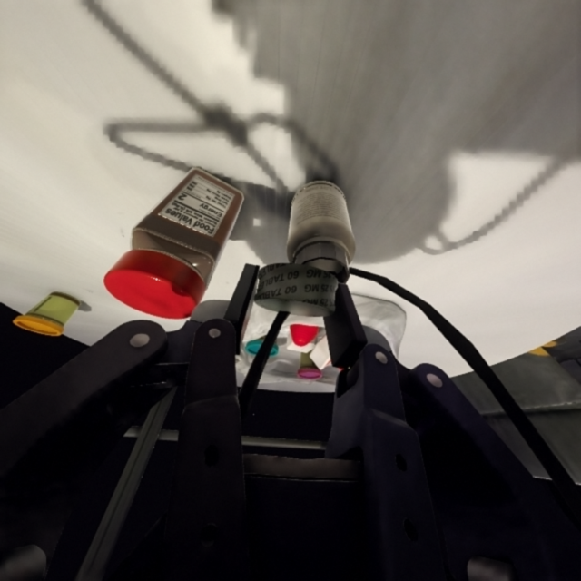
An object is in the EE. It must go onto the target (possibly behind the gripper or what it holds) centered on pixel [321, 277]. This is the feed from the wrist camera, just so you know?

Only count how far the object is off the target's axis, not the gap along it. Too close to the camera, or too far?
Too close.
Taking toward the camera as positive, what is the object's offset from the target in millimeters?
16 mm
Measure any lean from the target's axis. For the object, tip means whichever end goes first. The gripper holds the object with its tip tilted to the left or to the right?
The tip is tilted to the right.
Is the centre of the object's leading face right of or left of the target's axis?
Left
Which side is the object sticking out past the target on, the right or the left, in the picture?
left
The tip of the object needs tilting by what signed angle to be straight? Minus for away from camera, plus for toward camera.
-21°
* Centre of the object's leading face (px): (297, 279)
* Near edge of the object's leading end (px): (292, 263)
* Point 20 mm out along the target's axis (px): (322, 304)
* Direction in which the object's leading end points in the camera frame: [0.14, -0.95, 0.27]
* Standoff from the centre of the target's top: 16 mm
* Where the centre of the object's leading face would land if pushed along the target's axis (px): (298, 258)
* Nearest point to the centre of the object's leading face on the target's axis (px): (322, 298)
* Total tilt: 22°
